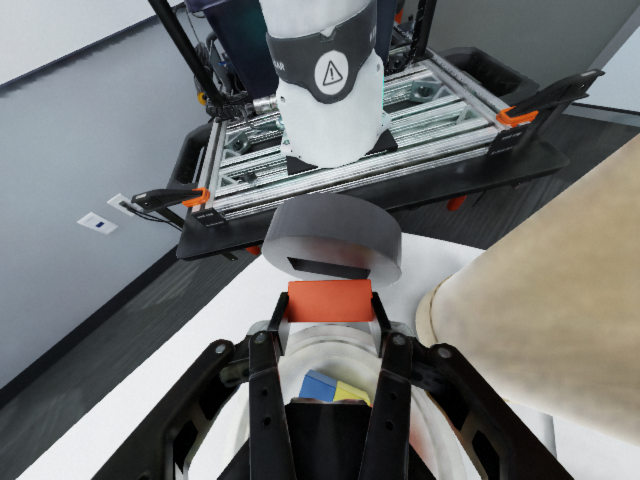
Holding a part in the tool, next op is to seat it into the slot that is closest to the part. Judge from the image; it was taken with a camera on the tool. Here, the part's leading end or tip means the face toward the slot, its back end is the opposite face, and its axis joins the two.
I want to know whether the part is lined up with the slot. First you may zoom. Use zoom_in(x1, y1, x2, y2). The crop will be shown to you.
zoom_in(270, 230, 410, 370)
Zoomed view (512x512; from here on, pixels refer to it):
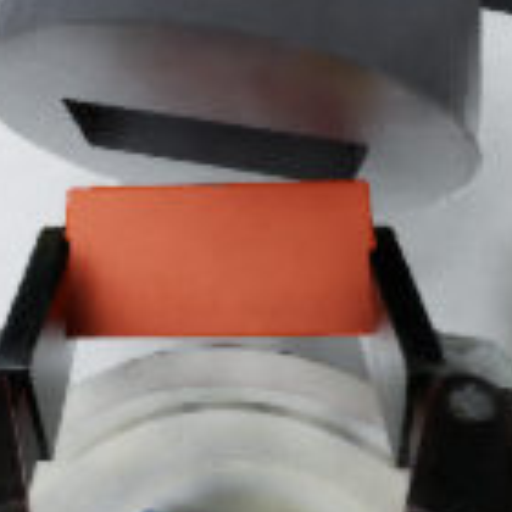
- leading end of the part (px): (217, 190)
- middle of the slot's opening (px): (213, 145)
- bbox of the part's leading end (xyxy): [65, 178, 369, 200]
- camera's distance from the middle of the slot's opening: 15.1 cm
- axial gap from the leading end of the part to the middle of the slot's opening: 9 mm
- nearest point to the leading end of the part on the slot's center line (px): (205, 186)
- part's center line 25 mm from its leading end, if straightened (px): (195, 314)
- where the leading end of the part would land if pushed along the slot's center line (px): (224, 150)
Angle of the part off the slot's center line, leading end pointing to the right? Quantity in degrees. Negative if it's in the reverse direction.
-12.0
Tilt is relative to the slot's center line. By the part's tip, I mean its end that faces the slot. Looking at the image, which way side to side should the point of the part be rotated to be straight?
Right
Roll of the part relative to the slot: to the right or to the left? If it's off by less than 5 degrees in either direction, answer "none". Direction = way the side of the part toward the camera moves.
none
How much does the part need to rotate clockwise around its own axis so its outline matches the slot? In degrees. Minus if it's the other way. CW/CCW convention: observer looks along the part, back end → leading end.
-1.4
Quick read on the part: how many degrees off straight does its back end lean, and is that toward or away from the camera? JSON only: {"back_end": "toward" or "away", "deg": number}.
{"back_end": "away", "deg": 8.2}
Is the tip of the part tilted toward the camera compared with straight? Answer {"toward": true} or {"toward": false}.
{"toward": true}
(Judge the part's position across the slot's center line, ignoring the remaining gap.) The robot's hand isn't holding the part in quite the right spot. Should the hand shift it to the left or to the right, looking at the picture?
It should shift it to the left.
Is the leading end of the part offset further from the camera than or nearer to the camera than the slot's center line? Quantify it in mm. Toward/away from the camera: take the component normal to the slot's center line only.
Can't tell exactly from this view: probably between 6 mm nearer and 5 mm further. A closer look or another angle would help.
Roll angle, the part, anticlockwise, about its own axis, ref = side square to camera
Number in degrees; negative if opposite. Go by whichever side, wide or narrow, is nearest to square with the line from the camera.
1.5
